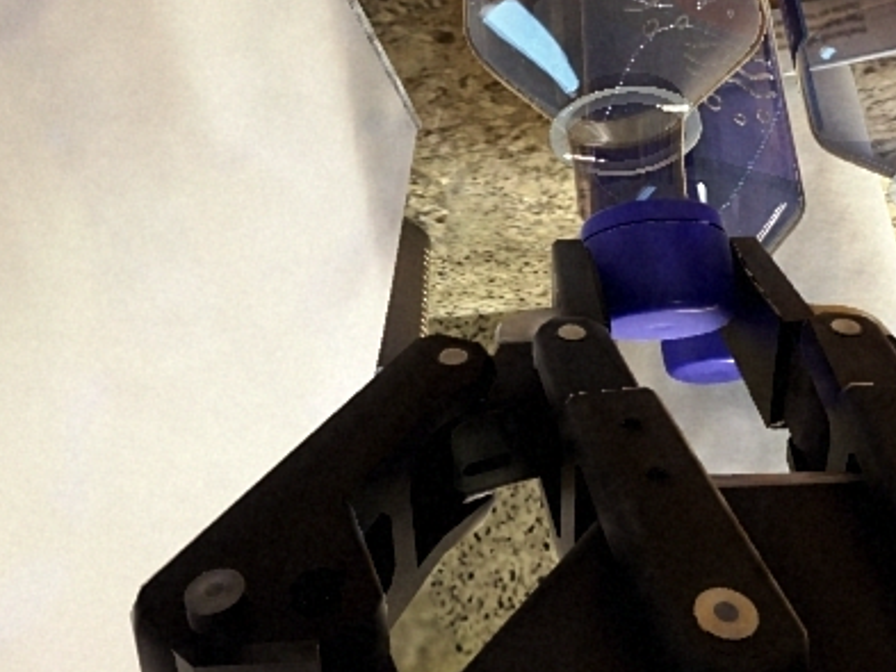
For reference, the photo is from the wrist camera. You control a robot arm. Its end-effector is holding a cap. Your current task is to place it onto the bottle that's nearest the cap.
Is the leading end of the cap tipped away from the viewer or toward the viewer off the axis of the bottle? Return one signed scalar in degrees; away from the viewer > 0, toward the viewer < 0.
-7.8
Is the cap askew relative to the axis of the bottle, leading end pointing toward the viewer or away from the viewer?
toward
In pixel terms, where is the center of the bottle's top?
(632, 207)
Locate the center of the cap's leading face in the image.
(649, 223)
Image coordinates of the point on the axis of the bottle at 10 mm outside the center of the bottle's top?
(636, 250)
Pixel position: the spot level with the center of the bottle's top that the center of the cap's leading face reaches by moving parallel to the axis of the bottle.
(648, 205)
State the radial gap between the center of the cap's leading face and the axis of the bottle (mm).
3.3 mm
